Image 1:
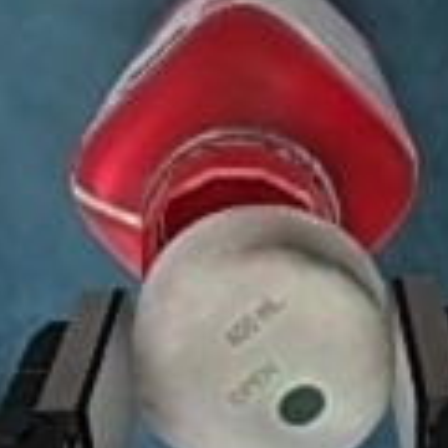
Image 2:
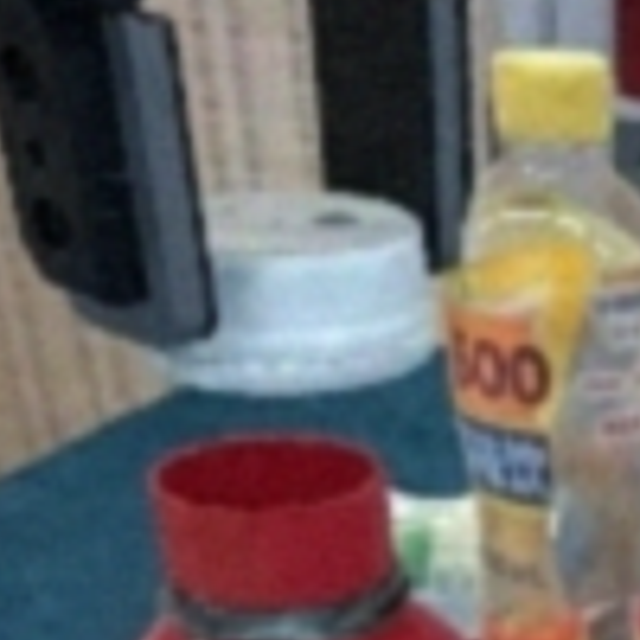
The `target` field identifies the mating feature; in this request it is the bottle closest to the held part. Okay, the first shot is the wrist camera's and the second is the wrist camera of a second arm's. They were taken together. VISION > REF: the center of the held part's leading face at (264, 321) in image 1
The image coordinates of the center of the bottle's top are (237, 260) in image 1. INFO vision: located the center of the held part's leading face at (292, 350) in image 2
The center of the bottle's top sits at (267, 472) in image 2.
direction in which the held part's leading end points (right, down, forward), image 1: [0.03, -0.23, 0.97]
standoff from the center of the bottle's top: 17.8 mm
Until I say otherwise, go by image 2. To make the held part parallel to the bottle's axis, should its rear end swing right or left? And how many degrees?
right, 1°
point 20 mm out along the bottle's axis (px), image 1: (233, 308)
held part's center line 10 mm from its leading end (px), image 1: (262, 348)
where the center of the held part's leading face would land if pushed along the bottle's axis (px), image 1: (264, 278)
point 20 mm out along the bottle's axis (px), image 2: (247, 336)
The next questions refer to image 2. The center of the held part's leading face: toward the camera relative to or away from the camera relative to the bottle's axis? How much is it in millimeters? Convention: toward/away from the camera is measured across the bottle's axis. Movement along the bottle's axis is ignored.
away, 0.2 mm
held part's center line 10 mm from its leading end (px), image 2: (281, 278)
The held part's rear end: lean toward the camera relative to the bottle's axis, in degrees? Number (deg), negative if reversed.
1
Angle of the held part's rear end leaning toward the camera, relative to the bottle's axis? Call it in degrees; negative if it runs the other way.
1
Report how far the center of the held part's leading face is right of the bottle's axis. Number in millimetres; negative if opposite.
5.9
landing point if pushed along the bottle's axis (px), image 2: (308, 470)
